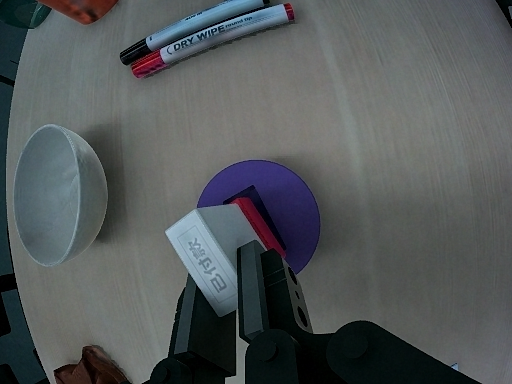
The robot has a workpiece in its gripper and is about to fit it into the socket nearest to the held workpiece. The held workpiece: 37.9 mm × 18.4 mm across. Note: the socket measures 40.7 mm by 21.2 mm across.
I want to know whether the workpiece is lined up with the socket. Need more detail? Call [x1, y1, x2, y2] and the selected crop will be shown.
[150, 130, 330, 310]
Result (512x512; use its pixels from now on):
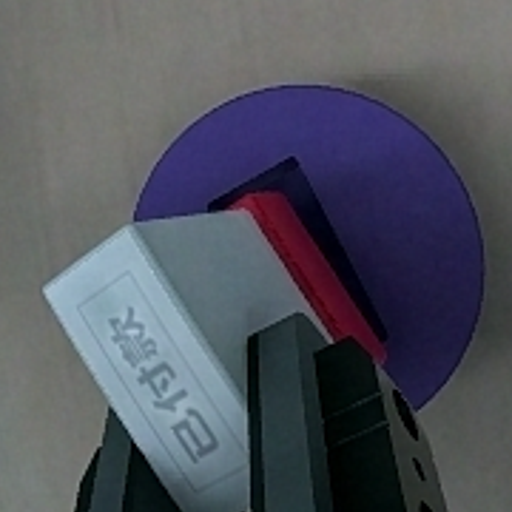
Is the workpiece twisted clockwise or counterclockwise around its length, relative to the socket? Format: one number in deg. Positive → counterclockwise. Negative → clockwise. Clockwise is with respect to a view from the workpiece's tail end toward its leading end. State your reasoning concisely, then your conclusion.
Across its leading end, its midline runs from [243, 215] to [349, 378]
Matched to the socket, that would run from [251, 211] to [341, 382]
So it's rolled about 6° counterclockwise
=> 6
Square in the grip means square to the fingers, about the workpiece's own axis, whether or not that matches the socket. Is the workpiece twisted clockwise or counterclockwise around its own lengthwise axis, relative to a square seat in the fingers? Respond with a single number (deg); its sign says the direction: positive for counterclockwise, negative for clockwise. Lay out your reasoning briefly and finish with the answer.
Across its leading end, its midline runs from [243, 215] to [349, 378]
Square in the fingers, that would run from [252, 210] to [340, 383]
So it's rolled about 6° counterclockwise
=> 6
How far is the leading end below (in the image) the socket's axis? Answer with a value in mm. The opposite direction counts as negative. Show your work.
Leading end at [296, 297], socket at [295, 270]
Gap along the axis ≈ 3.2 mm
Pushed straight in, it lands at [299, 295]
Its miss has a component of 24.7 px down in the image
Scale that way ≈ 5.02 px/mm
Offset = 24.7 / 5.02 = 4.9 mm
=> 4.9
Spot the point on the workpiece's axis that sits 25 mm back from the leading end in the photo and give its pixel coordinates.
[261, 320]
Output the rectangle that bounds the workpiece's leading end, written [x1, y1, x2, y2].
[206, 189, 388, 401]
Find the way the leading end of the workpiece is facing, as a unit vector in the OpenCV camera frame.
[0.22, 0.00, 0.98]
